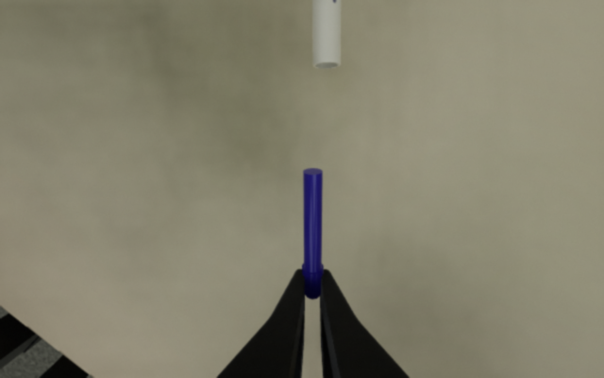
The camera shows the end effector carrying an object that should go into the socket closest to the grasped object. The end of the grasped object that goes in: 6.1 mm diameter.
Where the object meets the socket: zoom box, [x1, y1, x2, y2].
[160, 0, 480, 320]
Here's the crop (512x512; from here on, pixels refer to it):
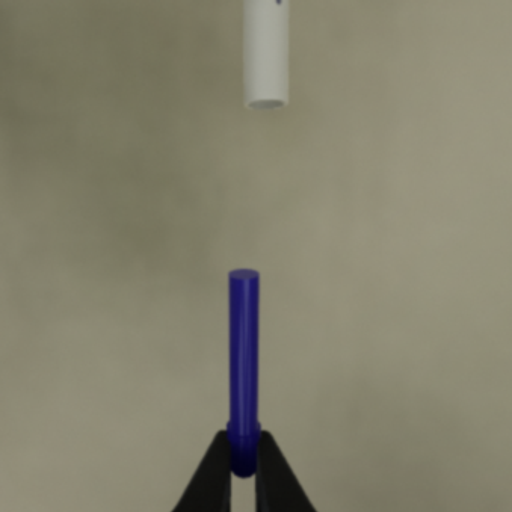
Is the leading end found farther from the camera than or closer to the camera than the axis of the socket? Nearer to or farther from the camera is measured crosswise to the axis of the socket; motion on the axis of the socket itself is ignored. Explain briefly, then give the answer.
Leading end at (243, 273), socket at (265, 104)
Gap along the axis ≈ 31.4 mm
Pushed straight in, it lands at (242, 98)
Its miss has a component of 7.2 px closer to the camera
Scale that way ≈ 1.34 px/mm
Offset = 7.2 / 1.34 = 5.4 mm
So: closer
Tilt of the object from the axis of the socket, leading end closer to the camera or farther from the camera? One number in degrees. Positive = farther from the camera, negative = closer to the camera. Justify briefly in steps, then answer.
Leading end at (243, 273)
30 mm back along its center line: (243, 402)
If it were straight, that would be at (245, 417)
The difference has a component of 12.4 px farther from the camera
At about 2.13 px/mm, that's 12.4 / 2.13 = 5.8 mm
Its back end leans asin(5.8 / 30) = 11° that way, so its leading end points closer to the camera
So: -11
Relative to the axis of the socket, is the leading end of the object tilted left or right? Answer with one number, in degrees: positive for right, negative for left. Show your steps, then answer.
Leading end at (243, 273)
30 mm back along its center line: (243, 402)
If it were straight, that would be at (245, 417)
The difference has a component of 2.1 px left
At about 4.68 px/mm, that's 2.1 / 4.68 = 0.4 mm
Its back end leans asin(0.4 / 30) = 1° that way, so its leading end points right
So: 1
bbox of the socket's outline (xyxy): [247, 100, 284, 109]
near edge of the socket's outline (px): (266, 100)
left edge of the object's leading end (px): (228, 273)
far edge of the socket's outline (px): (265, 109)
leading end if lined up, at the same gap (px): (265, 269)
